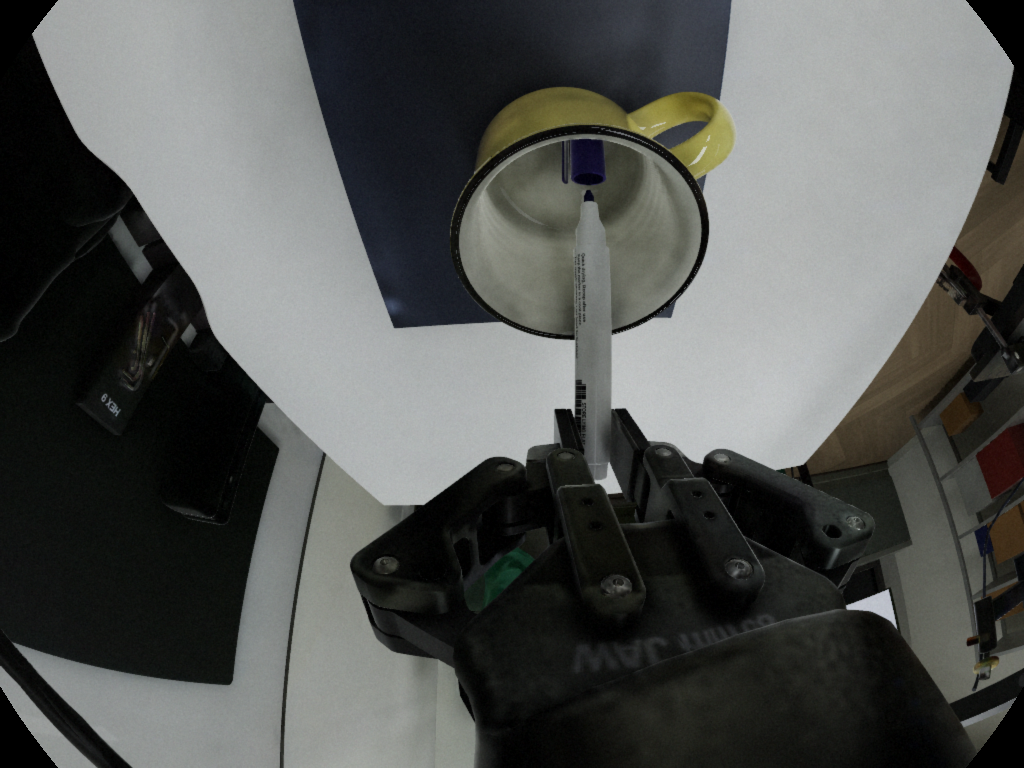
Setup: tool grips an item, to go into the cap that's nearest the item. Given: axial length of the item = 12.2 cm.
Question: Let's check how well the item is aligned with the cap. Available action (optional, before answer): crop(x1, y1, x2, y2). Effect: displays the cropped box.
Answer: crop(520, 140, 630, 250)
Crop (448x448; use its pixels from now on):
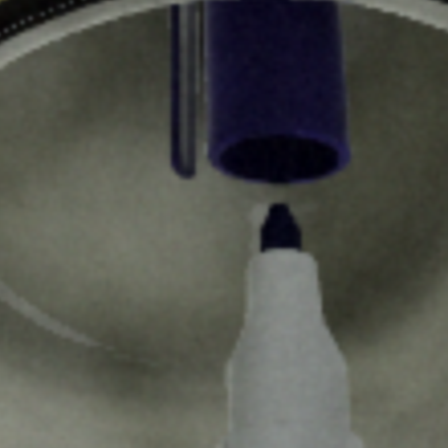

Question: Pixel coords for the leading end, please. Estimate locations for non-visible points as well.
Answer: (278, 203)

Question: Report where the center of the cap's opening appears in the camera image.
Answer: (279, 159)

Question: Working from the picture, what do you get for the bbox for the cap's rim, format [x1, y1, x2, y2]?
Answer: [219, 135, 340, 181]

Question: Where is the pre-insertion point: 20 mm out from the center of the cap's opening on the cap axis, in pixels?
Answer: (285, 328)

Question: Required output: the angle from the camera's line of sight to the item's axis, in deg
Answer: 62°

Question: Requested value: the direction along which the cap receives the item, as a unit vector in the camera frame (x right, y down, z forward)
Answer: [0.01, -1.00, -0.09]

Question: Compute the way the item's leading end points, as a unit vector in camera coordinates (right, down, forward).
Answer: [0.01, -1.00, 0.02]

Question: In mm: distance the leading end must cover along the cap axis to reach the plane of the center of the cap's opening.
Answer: 6.1 mm

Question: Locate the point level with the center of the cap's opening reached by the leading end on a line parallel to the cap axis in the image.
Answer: (276, 152)

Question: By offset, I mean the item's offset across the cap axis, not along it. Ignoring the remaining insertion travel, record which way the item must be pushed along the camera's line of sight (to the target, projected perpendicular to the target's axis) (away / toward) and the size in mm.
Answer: Away, 1.9 mm

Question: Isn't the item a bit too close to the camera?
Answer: Yes
